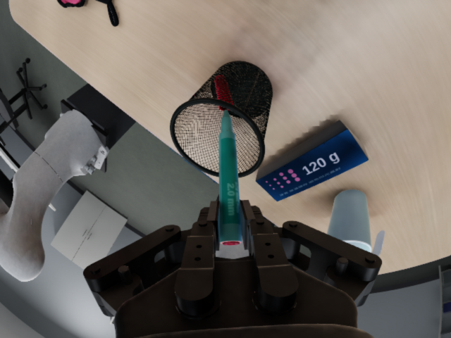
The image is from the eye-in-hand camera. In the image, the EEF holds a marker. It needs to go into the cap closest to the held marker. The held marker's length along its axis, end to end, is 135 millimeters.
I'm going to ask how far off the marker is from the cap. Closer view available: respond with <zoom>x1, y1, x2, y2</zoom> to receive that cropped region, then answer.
<zoom>180, 70, 280, 170</zoom>
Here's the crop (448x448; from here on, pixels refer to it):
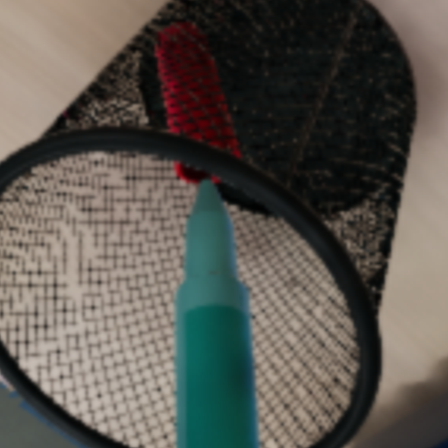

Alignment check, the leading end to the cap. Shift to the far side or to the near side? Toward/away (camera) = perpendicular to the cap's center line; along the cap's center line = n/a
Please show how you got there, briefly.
Leading end at (207, 182), cap at (208, 165)
Gap along the axis ≈ 7.8 mm
Pushed straight in, it lands at (201, 156)
Its miss has a component of 10.1 px to the near side
Scale that way ≈ 2.37 px/mm
Offset = 10.1 / 2.37 = 4.3 mm
=> far side

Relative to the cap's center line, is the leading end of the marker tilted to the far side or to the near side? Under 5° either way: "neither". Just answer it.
far side

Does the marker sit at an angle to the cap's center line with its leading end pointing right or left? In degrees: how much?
right, 7°

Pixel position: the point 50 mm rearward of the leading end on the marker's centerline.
(214, 352)

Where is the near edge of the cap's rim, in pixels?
(205, 149)

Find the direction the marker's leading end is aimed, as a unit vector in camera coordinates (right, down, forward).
[-0.03, -0.86, 0.50]

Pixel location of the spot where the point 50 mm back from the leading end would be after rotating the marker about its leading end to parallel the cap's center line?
(248, 373)

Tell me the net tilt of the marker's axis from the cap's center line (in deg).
14°
